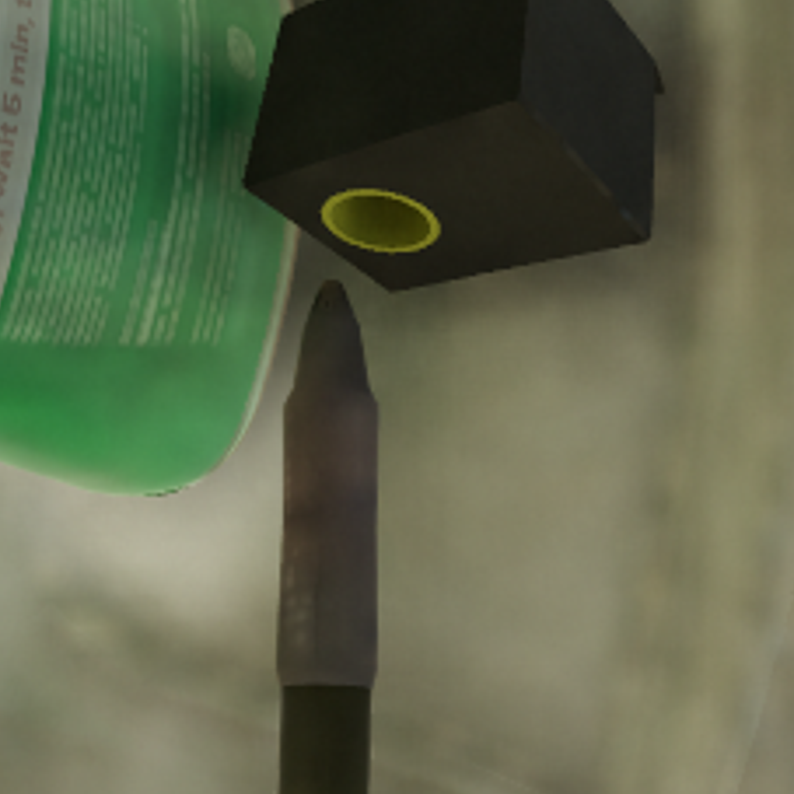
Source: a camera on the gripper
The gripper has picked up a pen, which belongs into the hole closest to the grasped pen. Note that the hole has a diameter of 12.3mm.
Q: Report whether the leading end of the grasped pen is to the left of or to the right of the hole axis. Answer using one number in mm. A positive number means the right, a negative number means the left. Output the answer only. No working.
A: -4.4
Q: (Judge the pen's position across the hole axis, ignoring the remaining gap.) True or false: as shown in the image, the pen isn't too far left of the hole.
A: False
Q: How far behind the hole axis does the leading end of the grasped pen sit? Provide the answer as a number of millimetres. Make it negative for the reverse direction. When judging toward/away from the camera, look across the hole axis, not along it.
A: 1.8
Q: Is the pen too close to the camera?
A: No.
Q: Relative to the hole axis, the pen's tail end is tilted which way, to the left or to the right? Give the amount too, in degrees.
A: Right, 9°
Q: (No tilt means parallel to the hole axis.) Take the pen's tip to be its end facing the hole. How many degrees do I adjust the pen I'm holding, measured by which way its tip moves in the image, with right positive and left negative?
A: 9°
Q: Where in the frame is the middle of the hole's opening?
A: [380, 222]
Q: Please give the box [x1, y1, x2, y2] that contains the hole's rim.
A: [330, 194, 430, 247]
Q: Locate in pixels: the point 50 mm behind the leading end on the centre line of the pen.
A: [326, 707]
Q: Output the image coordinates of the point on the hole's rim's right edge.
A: [430, 232]
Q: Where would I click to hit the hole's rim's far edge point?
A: [375, 246]
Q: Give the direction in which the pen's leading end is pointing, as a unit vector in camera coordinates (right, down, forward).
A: [0.04, -0.97, 0.25]
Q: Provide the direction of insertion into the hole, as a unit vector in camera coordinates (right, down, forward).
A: [0.20, -0.95, 0.23]
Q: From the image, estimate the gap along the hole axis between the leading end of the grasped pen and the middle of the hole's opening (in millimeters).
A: 8.7 mm
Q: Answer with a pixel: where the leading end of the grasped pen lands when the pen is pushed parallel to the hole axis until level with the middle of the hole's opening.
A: [343, 223]
